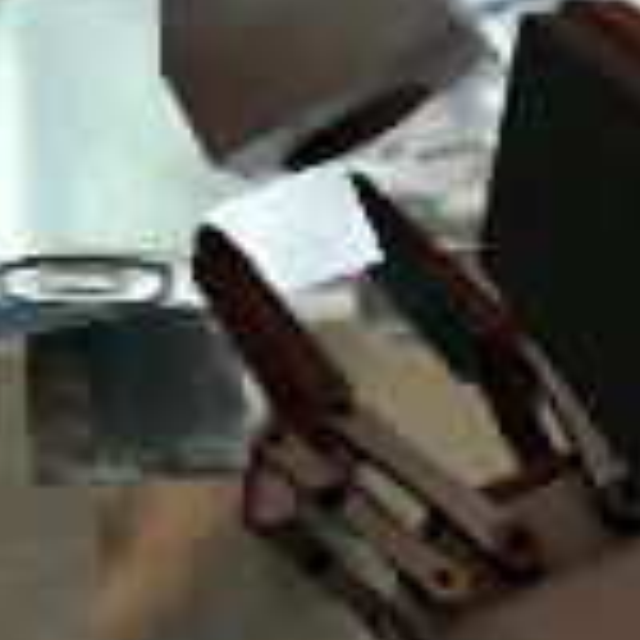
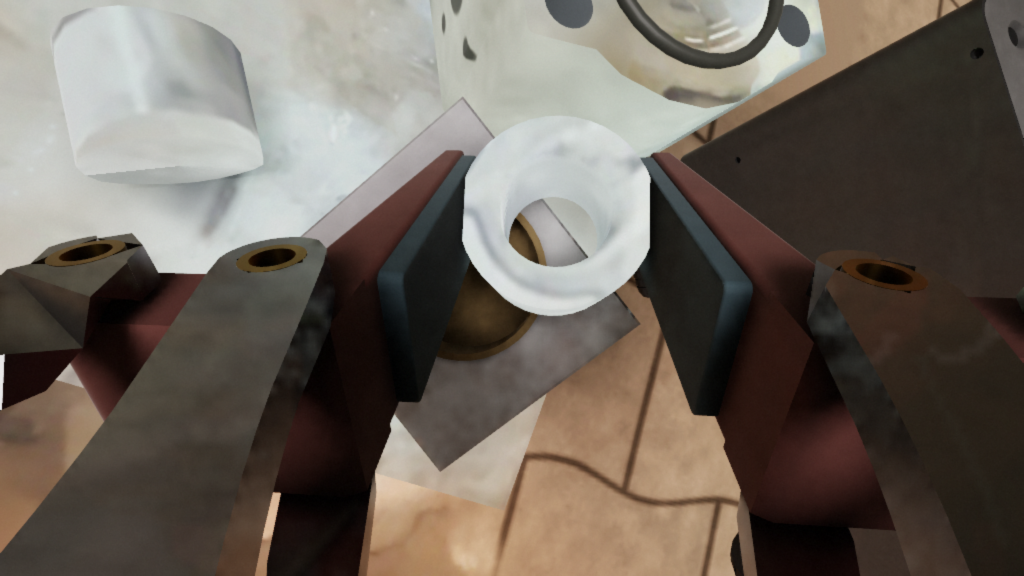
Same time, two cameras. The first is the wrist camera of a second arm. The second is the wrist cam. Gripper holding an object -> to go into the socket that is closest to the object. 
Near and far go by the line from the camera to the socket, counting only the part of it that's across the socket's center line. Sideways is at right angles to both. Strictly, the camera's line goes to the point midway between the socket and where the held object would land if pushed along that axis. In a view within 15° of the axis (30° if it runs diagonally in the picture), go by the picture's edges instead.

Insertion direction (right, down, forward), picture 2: [0.09, -0.09, 0.99]
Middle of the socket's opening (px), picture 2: (460, 276)
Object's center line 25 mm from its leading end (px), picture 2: (555, 213)

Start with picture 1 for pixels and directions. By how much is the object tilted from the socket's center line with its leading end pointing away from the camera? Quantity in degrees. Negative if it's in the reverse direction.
-9

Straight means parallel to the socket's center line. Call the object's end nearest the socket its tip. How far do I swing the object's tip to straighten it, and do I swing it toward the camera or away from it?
9°, away from the camera
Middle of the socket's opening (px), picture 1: (355, 130)
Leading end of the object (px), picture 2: (552, 239)
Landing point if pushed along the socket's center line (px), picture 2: (552, 240)

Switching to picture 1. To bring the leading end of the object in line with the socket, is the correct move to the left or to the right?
Right

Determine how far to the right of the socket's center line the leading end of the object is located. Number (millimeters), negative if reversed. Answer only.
-26
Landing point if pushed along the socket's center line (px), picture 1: (266, 174)
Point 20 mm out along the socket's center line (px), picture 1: (393, 195)

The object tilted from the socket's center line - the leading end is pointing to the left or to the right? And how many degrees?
Right, 6 deg

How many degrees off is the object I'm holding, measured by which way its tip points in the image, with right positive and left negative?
6°
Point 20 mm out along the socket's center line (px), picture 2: (442, 281)
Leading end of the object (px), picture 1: (274, 187)

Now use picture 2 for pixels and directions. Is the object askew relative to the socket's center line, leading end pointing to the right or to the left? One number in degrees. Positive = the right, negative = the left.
-1

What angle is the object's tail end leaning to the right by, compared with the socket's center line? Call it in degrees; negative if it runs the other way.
1
